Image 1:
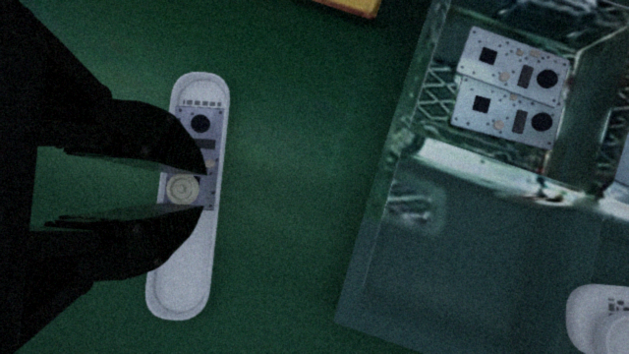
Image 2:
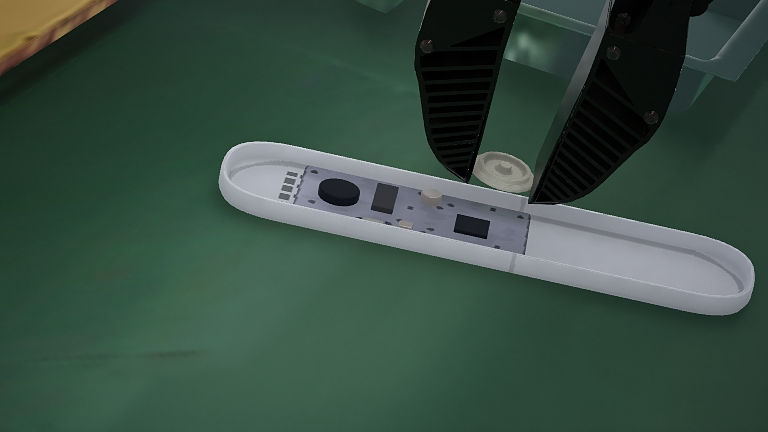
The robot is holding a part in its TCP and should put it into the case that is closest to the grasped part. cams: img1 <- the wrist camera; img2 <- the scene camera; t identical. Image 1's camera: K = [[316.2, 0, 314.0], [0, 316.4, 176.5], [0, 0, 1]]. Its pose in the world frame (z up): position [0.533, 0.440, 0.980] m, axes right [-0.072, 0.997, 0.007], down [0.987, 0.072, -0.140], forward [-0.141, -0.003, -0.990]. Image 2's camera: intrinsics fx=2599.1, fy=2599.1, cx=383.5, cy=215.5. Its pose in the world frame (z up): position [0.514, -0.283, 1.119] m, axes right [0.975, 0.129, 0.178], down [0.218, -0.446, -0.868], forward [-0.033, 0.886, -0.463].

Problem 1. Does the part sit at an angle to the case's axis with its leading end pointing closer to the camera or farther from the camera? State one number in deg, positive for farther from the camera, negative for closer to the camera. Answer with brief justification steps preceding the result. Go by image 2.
If it were straight, the part would be seen about 64° from end-on
It's seen about 63° from end-on
Its tail end leans 64 - 63 = 1° closer to the camera, so its leading end points farther from the camera
Final answer: 1

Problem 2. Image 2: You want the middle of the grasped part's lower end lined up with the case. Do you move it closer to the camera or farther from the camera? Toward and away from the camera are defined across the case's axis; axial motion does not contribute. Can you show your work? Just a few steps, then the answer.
Image 2: leading end at (502, 174), case at (488, 218)
Image 1: leading end at (183, 189), case at (188, 189)
Let g be the gap along the axis, d the offset away from image 2's camera, and s the offset to the right in image 2
s ≈ 1.0 mm
In image 2 it looks 12.7 mm out along the axis: 0.89 g + 0.46 d = 12.7
In image 1 it looks 2.8 mm out along the axis: 0.37 g - 0.91 d - 0.16 s = 2.8
Solving: g = 13.2 mm, d = 2.1 mm
Final answer: Closer

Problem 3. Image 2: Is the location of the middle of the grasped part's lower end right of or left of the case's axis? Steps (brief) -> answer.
Leading end at (502, 174), case at (488, 218)
Gap along the axis ≈ 13.2 mm
Pushed straight in, it lands at (492, 216)
Its miss has a component of 3.6 px right
Scale that way ≈ 3.58 px/mm
Offset = 3.6 / 3.58 = 1.0 mm
Final answer: Right
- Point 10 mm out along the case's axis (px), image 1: (182, 187)
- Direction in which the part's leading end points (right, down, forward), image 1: [0.02, 0.05, 1.00]
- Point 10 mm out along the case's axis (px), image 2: (495, 187)
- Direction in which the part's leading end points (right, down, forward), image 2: [-0.27, 0.83, 0.48]
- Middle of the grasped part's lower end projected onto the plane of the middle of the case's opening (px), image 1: (192, 191)

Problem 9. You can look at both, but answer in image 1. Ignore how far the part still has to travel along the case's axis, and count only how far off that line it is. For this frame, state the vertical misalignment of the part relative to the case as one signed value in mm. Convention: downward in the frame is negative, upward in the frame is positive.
-0.6 mm

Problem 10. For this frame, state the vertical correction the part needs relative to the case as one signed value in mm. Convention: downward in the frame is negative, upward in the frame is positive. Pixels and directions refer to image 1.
+0.6 mm
